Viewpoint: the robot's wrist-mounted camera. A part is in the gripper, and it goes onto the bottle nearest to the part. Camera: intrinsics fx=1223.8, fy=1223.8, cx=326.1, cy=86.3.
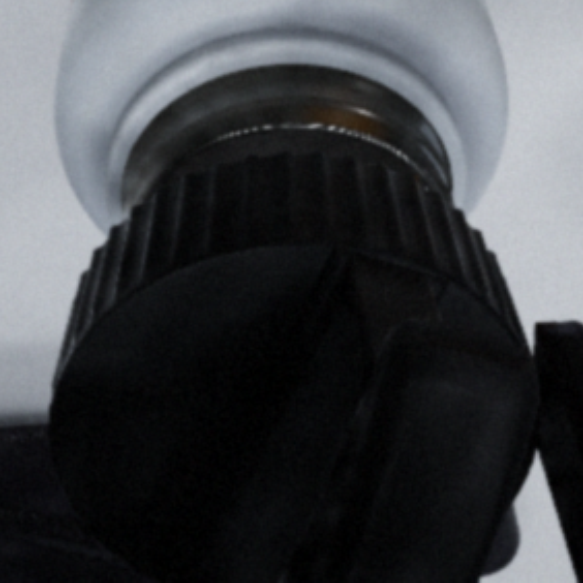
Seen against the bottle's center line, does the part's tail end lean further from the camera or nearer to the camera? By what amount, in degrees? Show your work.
If it were straight, the part would be seen about 48° from end-on
It's seen about 40° from end-on
Its tail end leans 48 - 40 = 8° nearer to the camera, so its leading end points further from the camera
Answer: 8° nearer
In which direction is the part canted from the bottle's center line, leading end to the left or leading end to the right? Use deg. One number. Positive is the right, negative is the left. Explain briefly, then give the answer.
Leading end at (292, 336)
30 mm back along its center line: (300, 482)
If it were straight, that would be at (302, 502)
The difference has a component of 0.4 px to the left
At about 7.4 px/mm, that's 0.4 / 7.4 = 0.1 mm
Its tail end leans asin(0.1 / 30) = 0° that way
Answer: 0
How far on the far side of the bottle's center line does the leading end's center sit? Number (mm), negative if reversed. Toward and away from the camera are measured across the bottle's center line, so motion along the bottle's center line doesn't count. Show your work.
Leading end at (292, 336), bottle at (291, 252)
Gap along the axis ≈ 25.3 mm
Pushed straight on, it lands at (286, 225)
Its miss has a component of 27.1 px nearer to the camera
Scale that way ≈ 4.21 px/mm
Offset = 27.1 / 4.21 = 6.4 mm
Answer: -6.4
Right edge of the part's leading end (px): (510, 321)
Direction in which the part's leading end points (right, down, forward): [-0.06, -0.48, 0.88]
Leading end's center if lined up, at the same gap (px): (297, 363)
